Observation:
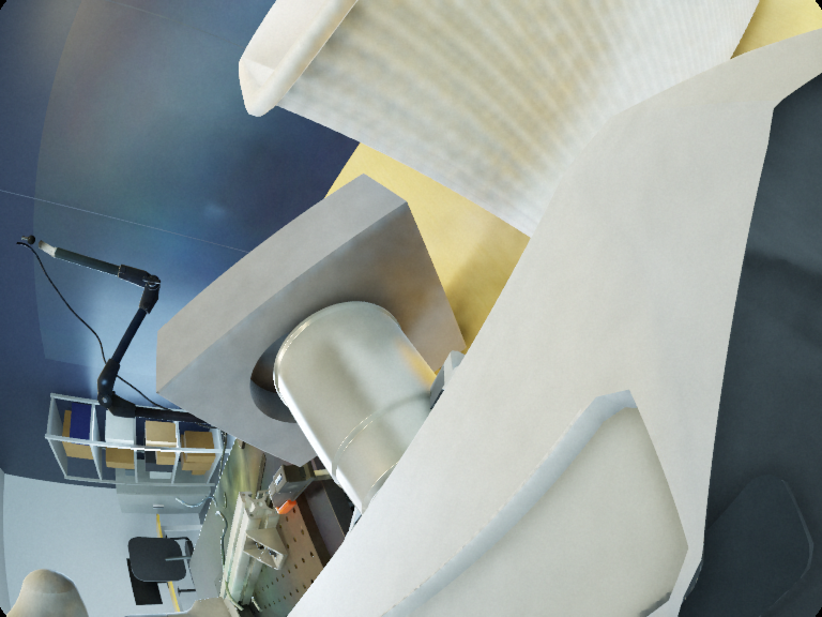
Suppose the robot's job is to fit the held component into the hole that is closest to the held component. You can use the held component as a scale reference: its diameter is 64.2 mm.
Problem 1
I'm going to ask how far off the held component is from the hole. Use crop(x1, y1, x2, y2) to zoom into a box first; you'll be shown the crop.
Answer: crop(190, 210, 470, 490)
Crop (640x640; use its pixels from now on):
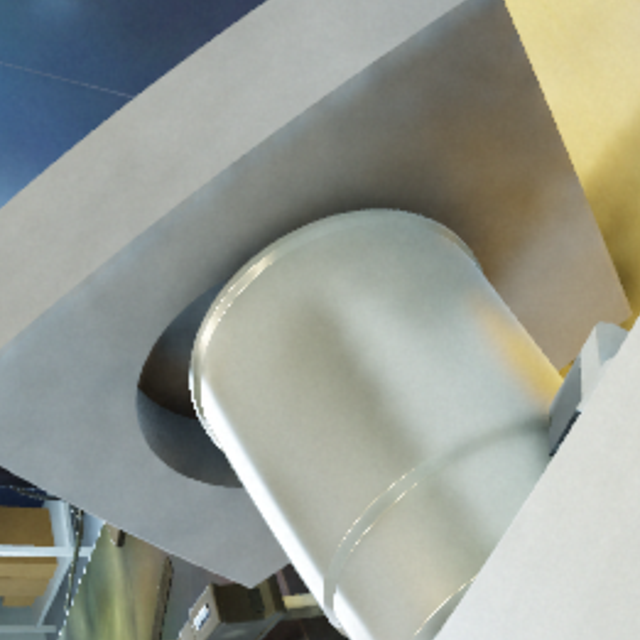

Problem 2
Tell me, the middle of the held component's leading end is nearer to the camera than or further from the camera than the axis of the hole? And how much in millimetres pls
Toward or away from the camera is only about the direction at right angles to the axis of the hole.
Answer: nearer, 6.3 mm

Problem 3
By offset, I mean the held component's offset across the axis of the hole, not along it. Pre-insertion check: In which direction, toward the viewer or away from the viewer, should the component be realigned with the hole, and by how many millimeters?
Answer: Away from the viewer, 6.3 mm

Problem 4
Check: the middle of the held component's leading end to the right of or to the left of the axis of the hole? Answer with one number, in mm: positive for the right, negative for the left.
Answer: 11.8

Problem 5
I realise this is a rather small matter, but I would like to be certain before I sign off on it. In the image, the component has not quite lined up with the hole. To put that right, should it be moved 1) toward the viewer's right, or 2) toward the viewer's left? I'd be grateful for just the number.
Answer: 2

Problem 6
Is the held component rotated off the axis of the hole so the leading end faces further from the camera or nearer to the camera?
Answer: further

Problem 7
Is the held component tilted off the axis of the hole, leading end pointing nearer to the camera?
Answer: no

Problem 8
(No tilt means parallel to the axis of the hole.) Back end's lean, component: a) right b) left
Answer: a

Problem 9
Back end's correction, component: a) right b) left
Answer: b
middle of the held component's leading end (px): x=345, y=351
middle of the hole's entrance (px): x=296, y=382
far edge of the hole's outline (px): x=343, y=461
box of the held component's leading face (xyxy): [188, 207, 484, 469]
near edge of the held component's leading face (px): x=289, y=230
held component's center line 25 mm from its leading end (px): x=400, y=433
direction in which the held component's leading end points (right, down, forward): [-0.53, -0.47, 0.71]
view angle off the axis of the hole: 50°
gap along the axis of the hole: 3.9 mm
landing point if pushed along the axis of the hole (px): x=338, y=338
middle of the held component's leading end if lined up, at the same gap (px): x=303, y=395
